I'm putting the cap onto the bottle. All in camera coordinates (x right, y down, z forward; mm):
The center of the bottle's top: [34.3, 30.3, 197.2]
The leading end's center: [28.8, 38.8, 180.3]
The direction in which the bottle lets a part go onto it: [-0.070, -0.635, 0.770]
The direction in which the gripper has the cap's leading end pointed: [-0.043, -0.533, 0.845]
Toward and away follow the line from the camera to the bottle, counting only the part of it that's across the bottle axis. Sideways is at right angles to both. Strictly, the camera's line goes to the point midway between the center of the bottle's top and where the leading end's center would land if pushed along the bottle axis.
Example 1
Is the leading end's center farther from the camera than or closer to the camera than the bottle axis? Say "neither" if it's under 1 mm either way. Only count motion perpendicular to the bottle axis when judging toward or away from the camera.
closer
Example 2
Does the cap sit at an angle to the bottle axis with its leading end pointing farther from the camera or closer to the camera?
farther
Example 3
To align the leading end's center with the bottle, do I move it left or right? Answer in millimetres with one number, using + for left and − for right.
-5.4
